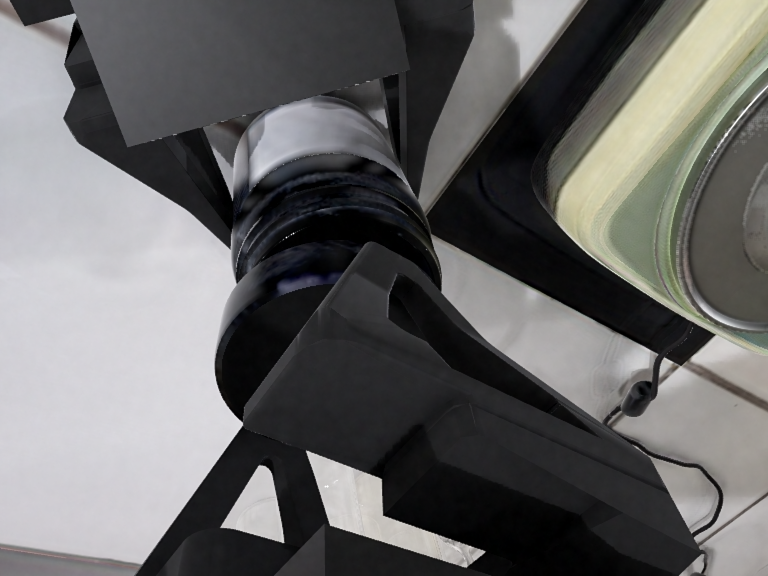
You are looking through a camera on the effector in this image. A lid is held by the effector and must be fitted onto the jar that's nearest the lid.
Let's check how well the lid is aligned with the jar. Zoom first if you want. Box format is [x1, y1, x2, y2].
[170, 130, 530, 490]
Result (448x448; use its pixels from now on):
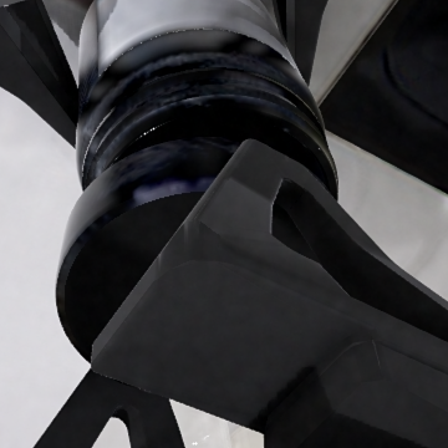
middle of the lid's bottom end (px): [206, 254]
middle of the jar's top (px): [218, 217]
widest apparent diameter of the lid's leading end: 282 px
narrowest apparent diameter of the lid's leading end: 214 px
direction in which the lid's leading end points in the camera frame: [-0.09, -0.58, 0.81]
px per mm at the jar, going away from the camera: 3.4
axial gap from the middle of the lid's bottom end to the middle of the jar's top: 3 mm
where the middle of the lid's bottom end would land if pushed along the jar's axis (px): [204, 245]

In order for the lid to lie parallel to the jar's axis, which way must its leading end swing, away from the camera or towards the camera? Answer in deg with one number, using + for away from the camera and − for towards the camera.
-1

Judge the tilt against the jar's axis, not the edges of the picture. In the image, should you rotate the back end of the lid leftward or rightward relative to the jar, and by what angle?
Rightward, 6°

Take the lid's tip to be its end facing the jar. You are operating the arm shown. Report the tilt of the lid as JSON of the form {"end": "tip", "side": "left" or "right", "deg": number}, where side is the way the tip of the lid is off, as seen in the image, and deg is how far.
{"end": "tip", "side": "right", "deg": 6}

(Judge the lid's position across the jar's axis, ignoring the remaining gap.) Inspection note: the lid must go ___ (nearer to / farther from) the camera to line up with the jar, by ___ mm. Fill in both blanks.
Nearer to, 7 mm

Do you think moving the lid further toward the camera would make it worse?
No
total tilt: 6°
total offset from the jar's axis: 9 mm
